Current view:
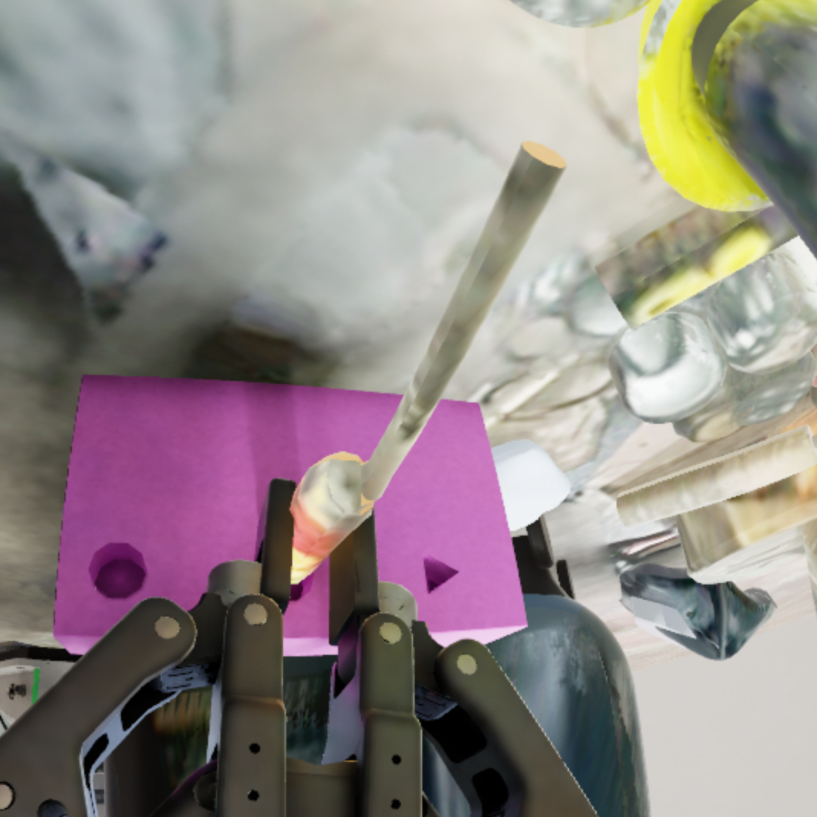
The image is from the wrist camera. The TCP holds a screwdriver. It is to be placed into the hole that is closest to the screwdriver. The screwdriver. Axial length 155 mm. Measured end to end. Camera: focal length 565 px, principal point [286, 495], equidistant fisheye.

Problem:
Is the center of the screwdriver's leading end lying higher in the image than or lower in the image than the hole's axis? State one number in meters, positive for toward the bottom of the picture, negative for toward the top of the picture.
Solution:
-0.0046

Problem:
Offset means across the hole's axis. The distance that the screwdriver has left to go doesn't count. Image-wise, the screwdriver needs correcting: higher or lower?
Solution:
Lower

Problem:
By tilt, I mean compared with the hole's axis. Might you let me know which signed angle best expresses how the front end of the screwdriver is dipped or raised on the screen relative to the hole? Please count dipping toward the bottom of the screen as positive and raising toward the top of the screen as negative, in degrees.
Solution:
-4°

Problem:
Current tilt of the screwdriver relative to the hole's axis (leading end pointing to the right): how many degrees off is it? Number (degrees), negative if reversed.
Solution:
2
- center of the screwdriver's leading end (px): [288, 558]
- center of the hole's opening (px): [286, 573]
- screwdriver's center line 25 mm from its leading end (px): [302, 536]
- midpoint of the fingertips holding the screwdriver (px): [313, 507]
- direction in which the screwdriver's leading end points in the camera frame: [-0.16, 0.37, 0.91]
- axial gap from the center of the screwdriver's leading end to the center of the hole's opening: 0.0020 m
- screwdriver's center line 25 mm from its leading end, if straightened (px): [305, 531]
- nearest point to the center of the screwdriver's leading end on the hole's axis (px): [287, 571]
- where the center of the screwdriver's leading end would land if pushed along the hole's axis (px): [287, 560]
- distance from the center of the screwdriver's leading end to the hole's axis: 0.0046 m
